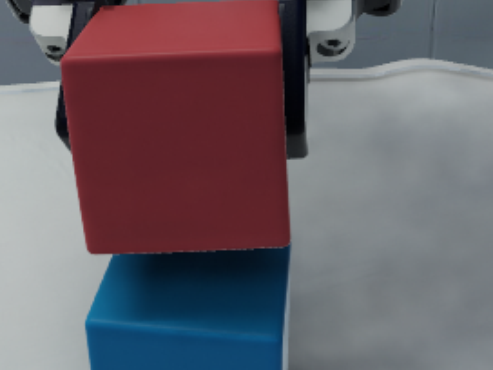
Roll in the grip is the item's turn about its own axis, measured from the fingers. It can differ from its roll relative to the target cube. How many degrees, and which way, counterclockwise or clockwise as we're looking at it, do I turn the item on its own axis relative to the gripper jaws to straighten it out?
5 degrees clockwise
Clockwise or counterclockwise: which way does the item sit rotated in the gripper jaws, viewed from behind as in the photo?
Counterclockwise
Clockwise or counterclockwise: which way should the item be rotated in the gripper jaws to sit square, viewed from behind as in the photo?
Clockwise
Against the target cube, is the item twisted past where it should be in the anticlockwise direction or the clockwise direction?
anticlockwise
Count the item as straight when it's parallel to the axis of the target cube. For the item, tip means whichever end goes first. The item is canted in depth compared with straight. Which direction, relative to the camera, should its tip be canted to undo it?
Away from the camera
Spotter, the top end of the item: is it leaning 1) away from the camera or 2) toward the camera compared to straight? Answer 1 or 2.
1
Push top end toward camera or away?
toward
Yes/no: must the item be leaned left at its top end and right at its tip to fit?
no
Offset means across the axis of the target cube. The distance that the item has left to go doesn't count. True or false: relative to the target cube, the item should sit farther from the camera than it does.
False
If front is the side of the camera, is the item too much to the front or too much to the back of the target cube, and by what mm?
Too much to the back, 5.4 mm.
